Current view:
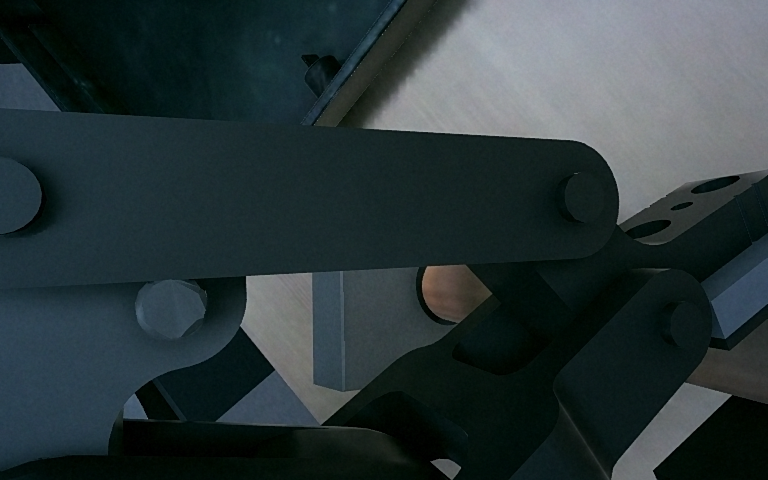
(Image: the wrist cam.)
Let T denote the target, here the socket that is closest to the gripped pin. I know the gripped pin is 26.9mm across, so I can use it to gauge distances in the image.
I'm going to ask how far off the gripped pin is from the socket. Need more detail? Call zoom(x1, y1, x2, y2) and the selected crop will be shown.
zoom(390, 220, 520, 350)
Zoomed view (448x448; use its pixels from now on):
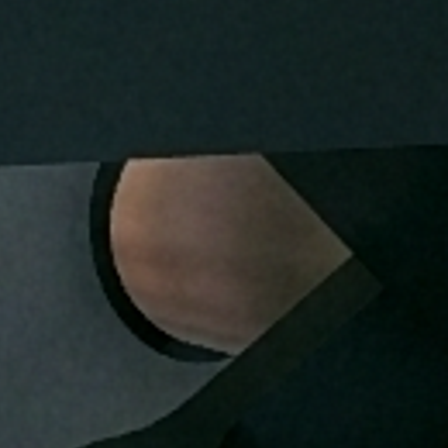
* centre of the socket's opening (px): (198, 229)
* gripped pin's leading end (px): (212, 224)
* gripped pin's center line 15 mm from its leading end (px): (279, 232)
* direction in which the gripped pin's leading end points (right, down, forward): [-0.33, 0.03, 0.94]
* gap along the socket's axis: 4.7 mm
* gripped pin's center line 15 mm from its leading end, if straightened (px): (302, 215)
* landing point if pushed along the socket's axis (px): (186, 227)
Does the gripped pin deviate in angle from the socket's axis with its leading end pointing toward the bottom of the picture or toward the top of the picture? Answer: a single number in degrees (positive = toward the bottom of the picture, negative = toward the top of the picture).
-5.7
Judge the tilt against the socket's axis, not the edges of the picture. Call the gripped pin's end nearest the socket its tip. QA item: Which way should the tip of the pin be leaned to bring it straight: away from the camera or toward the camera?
The tip should be leaned 12.0° toward the camera.
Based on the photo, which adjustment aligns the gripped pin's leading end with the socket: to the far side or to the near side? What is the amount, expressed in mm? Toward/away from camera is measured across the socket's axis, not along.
1.6 mm to the far side
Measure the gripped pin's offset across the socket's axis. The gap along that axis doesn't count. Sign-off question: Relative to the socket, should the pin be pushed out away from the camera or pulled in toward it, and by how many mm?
Out away from the camera, 1.6 mm
